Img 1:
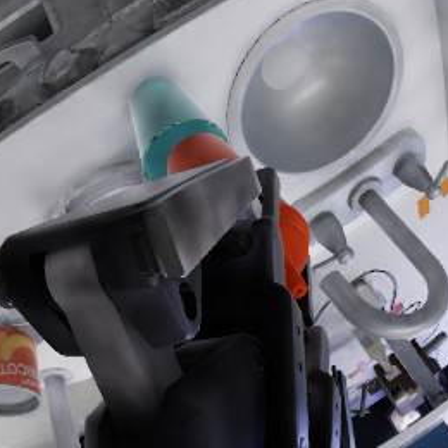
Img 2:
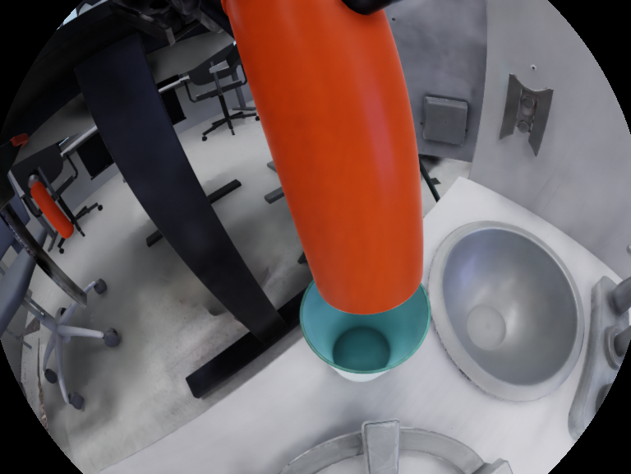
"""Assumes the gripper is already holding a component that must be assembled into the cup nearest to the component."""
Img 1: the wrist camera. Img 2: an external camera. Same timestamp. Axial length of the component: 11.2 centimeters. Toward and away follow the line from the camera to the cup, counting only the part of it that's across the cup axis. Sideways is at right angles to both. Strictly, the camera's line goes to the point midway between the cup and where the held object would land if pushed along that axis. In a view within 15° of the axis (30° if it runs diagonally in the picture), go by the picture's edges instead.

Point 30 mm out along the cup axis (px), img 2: [369, 255]
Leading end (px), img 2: [369, 273]
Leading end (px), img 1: [199, 164]
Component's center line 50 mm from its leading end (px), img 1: [231, 206]
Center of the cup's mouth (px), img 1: [186, 158]
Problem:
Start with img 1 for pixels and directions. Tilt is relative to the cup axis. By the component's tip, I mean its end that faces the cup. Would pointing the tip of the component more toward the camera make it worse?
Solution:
No
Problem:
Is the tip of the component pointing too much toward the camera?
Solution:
No
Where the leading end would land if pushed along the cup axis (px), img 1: [191, 149]
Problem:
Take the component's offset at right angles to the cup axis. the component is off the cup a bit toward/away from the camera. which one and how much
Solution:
toward, 3 mm
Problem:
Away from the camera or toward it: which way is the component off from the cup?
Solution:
toward
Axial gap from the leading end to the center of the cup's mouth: 14 mm
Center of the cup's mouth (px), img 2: [365, 307]
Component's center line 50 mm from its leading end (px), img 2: [334, 109]
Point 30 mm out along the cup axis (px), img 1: [204, 192]
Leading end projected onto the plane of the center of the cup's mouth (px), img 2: [367, 294]
